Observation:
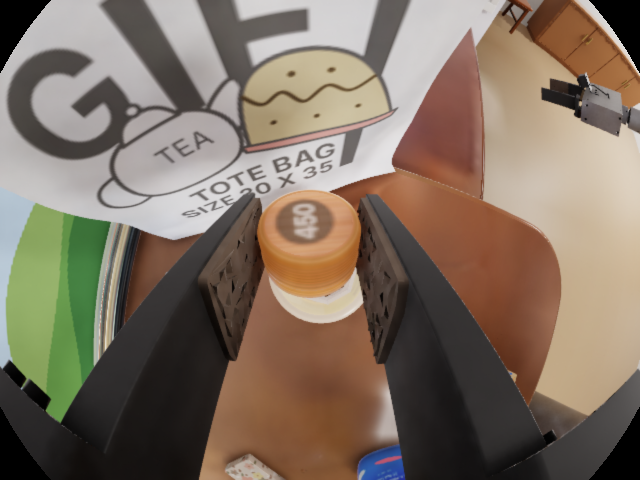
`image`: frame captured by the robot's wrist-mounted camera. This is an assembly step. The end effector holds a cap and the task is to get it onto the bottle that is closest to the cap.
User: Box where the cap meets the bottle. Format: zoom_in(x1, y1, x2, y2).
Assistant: zoom_in(240, 200, 380, 340)
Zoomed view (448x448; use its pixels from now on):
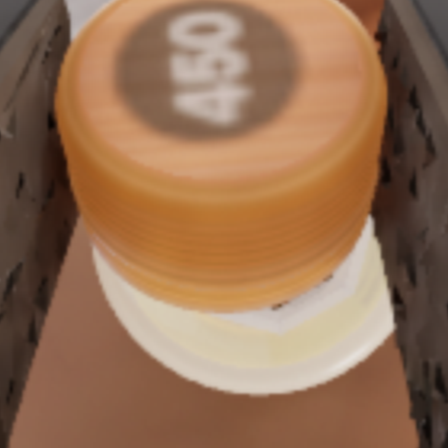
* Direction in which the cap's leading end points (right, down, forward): [0.00, 0.63, 0.78]
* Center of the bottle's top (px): (268, 226)
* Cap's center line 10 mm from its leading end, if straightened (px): (222, 177)
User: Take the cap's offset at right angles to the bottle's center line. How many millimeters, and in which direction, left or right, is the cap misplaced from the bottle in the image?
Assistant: 5.0 mm, left
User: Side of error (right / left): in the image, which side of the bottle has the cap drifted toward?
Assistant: Left
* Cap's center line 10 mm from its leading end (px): (222, 125)
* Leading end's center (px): (225, 183)
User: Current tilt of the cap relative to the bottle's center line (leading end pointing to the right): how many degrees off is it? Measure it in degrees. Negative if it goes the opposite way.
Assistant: 0
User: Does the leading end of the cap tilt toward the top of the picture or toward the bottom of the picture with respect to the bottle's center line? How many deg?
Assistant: 32 degrees down
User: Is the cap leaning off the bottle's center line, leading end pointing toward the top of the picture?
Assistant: No
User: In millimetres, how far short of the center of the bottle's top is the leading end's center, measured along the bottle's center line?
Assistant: Hard to tell from nearly end-on: about 2 to 13 mm. A side view would help.
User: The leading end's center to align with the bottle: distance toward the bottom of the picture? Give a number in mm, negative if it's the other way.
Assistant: 4.7
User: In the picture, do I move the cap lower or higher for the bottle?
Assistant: Move it lower in the picture.
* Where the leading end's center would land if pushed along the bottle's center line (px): (227, 187)
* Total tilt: 32 degrees
